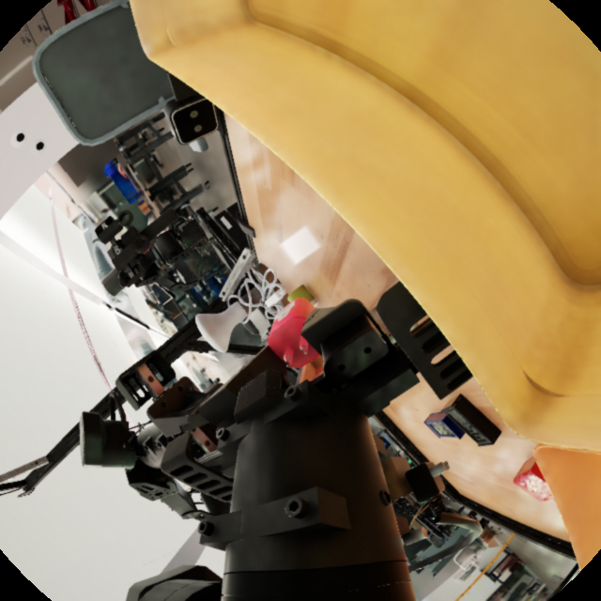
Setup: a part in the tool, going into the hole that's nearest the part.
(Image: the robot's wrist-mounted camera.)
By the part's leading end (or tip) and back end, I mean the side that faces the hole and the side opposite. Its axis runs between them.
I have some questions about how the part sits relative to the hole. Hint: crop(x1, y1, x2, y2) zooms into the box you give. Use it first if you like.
crop(250, 280, 380, 410)
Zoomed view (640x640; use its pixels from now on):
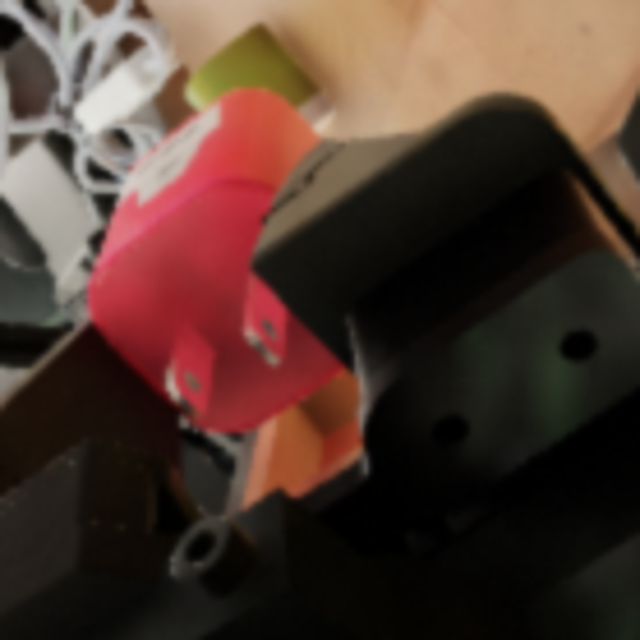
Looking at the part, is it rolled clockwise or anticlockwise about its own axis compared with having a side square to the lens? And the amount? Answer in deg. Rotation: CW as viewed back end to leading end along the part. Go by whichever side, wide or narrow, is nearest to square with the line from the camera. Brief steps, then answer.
Across its leading end, its midline runs from x=249, y=374 to x=376, y=284
Square to the camera, that would run from x=251, y=385 to x=371, y=274
So it's rolled about 20° clockwise
=> 20° clockwise
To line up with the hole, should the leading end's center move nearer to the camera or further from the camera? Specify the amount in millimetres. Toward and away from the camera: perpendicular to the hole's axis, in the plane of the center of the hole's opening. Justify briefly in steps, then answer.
Leading end at x=311, y=330, hole at x=362, y=386
Gap along the axis ≈ 10.6 mm
Pushed straight in, it lands at x=352, y=382
Its miss has a component of 9.7 px further from the camera
Scale that way ≈ 2.17 px/mm
Offset = 9.7 / 2.17 = 4.5 mm
=> 4.5 mm nearer
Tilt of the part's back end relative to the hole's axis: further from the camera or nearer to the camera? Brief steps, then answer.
If it were straight, the part would be seen about 74° from end-on
It's seen about 68° from end-on
Its back end leans 74 - 68 = 6° nearer to the camera, so its leading end points further from the camera
=> nearer
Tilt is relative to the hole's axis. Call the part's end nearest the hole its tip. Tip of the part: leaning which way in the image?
Right
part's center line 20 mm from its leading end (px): x=225, y=237
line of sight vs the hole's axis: 70°
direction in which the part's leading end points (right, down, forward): [0.65, 0.73, 0.22]
